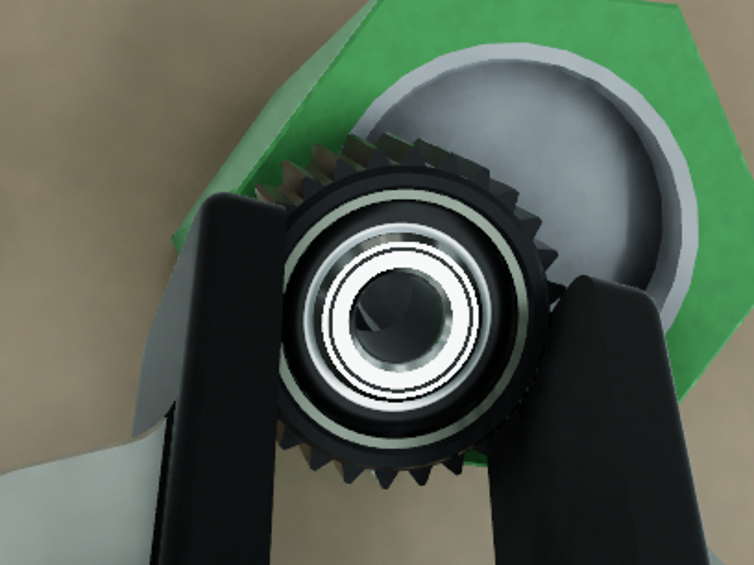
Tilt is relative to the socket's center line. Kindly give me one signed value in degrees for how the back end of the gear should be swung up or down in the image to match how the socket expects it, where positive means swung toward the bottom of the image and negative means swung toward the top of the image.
-3.3°
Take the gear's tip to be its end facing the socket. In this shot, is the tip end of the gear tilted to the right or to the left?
It's tilted to the left.
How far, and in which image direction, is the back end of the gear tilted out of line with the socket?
9.6° to the right
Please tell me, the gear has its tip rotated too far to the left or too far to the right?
Too far to the left.
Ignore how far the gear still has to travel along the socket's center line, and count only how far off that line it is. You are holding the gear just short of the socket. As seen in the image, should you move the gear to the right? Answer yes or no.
Yes
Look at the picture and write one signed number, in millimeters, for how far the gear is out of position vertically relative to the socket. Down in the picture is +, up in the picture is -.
+5.2 mm
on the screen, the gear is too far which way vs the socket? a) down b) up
a
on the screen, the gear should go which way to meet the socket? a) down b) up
b
